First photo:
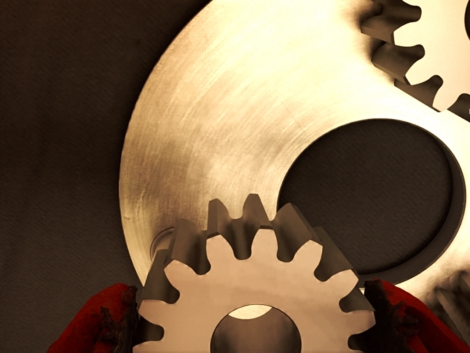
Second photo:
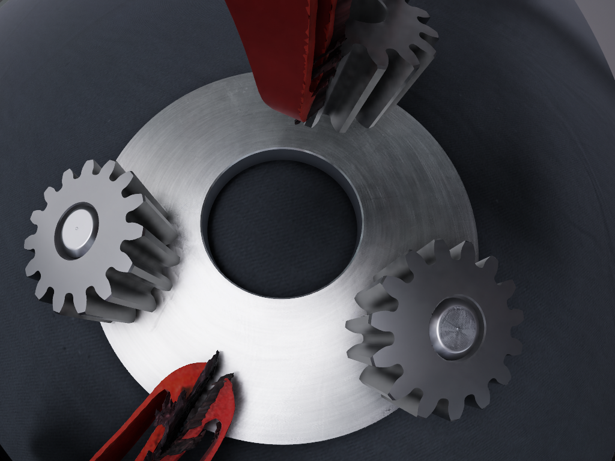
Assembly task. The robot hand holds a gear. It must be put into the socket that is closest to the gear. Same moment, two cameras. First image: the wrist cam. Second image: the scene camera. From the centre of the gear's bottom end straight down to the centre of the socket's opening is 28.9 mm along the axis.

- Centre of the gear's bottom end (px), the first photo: (246, 286)
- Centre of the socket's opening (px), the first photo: (370, 210)
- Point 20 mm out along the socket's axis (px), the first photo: (392, 246)
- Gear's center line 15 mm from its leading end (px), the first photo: (251, 318)
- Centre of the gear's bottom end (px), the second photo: (327, 71)
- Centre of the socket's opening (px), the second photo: (281, 215)
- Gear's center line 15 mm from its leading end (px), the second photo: (342, 34)
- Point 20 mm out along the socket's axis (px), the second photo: (280, 183)
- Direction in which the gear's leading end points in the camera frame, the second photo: [-0.21, 0.21, 0.96]
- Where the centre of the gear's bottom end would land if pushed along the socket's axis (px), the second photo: (317, 132)
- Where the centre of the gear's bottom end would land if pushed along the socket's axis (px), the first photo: (244, 227)

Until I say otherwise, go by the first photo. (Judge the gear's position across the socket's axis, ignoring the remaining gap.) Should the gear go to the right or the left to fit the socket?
It should go to the right.

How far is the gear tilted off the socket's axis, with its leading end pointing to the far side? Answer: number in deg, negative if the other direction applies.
+9

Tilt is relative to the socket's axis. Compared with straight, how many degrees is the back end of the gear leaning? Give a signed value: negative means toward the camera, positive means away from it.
-9°

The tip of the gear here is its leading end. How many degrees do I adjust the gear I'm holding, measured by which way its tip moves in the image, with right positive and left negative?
6°
